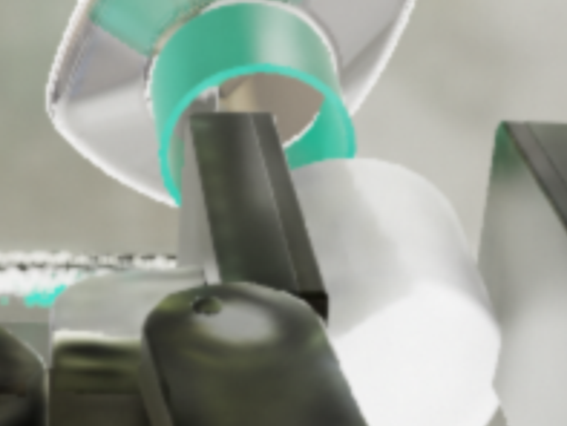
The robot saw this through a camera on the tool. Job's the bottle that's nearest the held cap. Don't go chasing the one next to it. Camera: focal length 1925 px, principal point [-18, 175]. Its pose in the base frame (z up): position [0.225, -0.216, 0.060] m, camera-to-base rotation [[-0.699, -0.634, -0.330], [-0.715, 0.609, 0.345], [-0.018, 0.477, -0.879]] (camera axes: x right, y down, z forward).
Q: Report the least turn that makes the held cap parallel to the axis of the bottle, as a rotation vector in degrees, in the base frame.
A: [2, 5, 0]

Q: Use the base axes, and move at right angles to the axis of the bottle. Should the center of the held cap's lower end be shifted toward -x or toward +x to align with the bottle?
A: +x

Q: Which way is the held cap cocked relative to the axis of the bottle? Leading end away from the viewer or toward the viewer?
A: toward

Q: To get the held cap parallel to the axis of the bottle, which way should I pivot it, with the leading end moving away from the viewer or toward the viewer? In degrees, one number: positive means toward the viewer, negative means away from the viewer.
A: -5

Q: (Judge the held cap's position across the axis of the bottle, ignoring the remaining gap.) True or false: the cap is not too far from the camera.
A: False

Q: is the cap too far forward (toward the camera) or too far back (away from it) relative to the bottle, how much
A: too far back, 1.7 mm

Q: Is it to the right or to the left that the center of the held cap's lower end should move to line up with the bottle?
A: left

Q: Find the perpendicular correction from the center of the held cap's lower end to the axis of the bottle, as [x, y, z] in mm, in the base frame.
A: [3.8, 3.5, 0.0]

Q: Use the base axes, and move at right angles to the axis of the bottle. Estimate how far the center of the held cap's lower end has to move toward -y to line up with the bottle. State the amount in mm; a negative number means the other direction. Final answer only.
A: -3.5

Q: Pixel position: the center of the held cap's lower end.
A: [337, 262]

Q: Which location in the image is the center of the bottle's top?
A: [257, 152]

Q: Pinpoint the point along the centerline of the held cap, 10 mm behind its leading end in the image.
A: [357, 328]

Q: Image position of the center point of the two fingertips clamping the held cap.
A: [364, 237]

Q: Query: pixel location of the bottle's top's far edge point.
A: [278, 235]

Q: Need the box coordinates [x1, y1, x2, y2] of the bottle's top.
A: [160, 65, 355, 236]

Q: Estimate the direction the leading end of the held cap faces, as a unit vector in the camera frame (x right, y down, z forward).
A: [-0.03, -0.55, 0.83]

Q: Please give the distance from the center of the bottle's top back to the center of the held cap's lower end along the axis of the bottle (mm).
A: 21.2

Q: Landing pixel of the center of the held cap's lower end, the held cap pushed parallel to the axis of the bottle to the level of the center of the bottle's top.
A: [307, 155]

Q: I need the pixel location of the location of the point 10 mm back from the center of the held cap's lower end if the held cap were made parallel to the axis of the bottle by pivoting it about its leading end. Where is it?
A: [353, 320]
